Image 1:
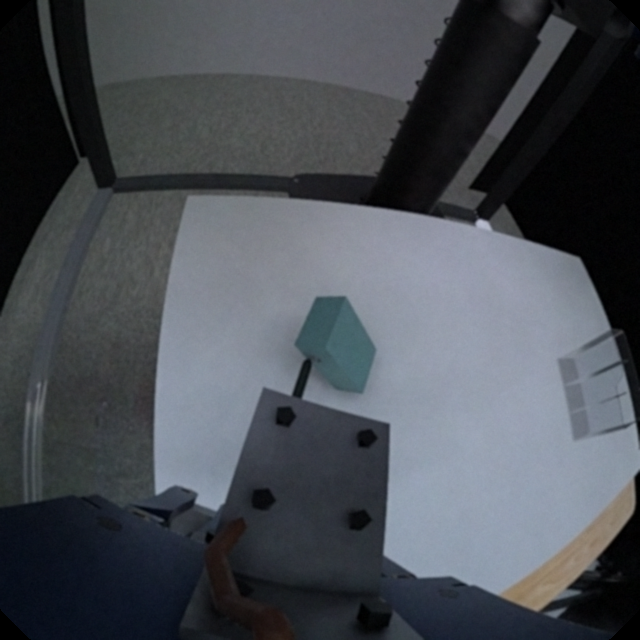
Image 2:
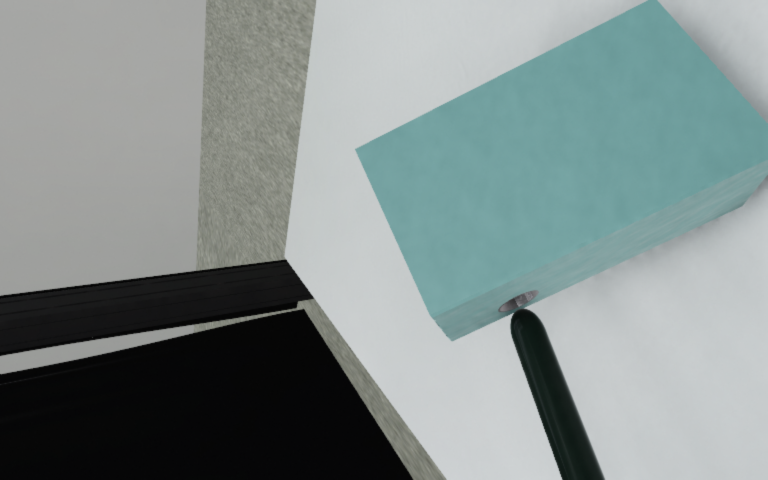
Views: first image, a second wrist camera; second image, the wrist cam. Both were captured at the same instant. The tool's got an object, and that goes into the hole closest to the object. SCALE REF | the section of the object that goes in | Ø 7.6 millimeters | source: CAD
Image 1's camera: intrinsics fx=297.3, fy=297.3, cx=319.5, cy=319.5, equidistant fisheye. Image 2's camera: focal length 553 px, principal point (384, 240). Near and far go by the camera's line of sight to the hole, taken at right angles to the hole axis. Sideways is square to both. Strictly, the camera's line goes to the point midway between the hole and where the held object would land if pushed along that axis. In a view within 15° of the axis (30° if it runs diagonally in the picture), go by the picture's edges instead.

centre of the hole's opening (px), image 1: (315, 359)
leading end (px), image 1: (308, 359)
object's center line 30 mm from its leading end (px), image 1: (297, 394)
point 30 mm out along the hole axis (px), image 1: (299, 397)
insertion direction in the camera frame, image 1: [0.35, -0.80, 0.49]
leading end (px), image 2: (519, 309)
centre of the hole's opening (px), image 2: (518, 301)
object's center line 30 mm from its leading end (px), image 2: (569, 442)
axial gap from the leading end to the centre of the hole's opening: 0.6 mm
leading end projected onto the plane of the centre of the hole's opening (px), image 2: (518, 307)
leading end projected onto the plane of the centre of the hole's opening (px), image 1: (309, 358)
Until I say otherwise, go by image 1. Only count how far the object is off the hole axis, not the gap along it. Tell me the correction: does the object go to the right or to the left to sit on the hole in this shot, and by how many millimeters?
To the right, 4.1 millimeters
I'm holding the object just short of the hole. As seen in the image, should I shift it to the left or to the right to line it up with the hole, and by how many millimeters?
To the right, 4.1 mm
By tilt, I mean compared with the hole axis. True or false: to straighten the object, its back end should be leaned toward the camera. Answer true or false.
false
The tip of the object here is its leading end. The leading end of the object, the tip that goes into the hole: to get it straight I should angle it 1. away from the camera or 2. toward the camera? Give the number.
2
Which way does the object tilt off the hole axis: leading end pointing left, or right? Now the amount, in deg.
left, 4°
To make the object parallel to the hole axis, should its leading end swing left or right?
right
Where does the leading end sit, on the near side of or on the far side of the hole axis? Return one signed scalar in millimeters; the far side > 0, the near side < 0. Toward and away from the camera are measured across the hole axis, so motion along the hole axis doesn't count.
2.9
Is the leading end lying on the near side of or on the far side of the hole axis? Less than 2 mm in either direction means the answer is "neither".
far side
